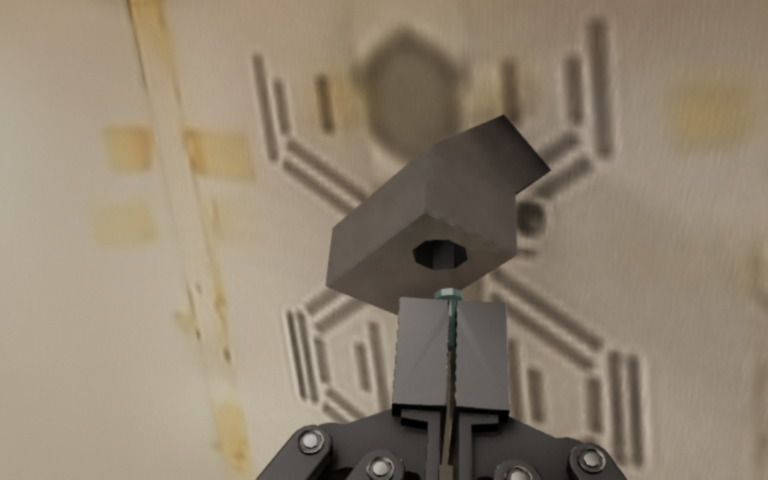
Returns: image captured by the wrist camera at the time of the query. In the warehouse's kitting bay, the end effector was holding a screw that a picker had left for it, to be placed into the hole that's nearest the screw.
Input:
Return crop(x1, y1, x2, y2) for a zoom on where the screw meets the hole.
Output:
crop(390, 190, 560, 360)
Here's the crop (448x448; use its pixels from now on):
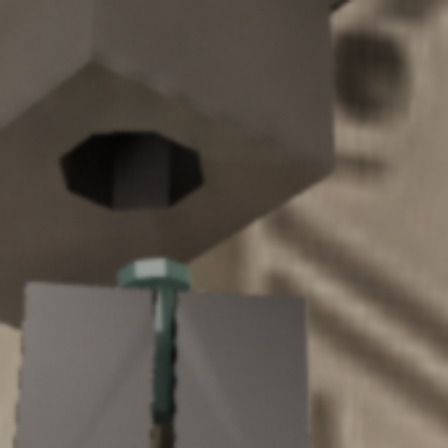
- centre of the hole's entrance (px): x=131, y=171
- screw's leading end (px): x=153, y=269
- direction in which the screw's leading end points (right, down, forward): [0.00, -0.87, 0.50]
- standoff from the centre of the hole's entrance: 7 mm
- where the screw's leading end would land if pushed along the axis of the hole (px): x=156, y=174
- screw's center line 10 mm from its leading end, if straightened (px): x=150, y=411
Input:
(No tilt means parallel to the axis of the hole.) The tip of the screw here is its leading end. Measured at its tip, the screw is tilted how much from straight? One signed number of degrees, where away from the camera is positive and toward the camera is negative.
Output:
-5°
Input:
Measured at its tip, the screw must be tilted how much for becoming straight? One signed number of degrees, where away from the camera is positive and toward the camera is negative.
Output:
+5°
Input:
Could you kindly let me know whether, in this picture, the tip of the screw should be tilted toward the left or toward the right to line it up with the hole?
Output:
The tip should be tilted toward the right.
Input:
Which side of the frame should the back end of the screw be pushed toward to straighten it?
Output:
Left
